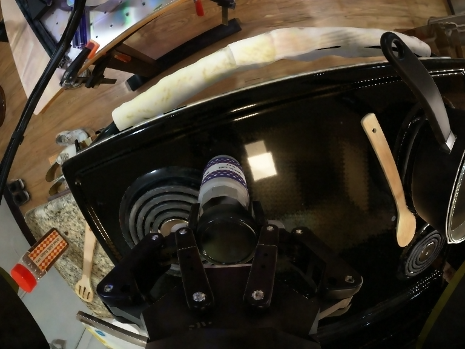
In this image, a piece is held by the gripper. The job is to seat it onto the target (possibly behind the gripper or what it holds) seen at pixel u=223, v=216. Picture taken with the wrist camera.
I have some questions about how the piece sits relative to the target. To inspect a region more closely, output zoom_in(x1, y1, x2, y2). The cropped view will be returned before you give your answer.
zoom_in(180, 160, 280, 260)
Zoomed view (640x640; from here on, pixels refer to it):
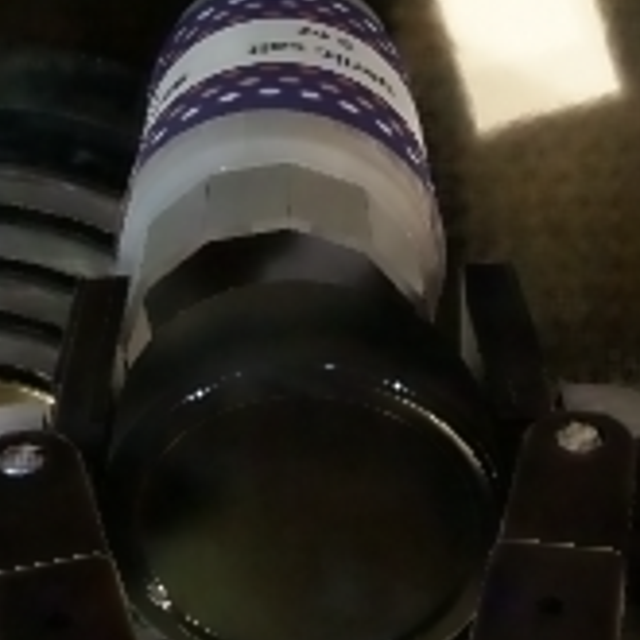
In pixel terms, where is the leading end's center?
[299, 439]
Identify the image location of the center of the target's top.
[276, 364]
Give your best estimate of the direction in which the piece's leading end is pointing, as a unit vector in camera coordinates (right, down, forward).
[-0.04, -0.31, 0.95]
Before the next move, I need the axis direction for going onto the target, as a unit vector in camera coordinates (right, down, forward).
[-0.04, -0.33, 0.94]
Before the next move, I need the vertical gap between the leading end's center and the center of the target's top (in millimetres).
4.5 mm
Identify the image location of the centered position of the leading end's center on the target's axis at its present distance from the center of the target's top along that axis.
[276, 383]
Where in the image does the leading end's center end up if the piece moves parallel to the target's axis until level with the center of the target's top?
[298, 419]
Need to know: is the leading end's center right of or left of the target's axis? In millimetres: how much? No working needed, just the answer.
right, 2.7 mm
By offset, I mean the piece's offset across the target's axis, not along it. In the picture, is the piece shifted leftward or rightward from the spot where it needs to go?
It's shifted rightward.
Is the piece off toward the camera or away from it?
away
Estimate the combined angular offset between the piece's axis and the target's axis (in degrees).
1°
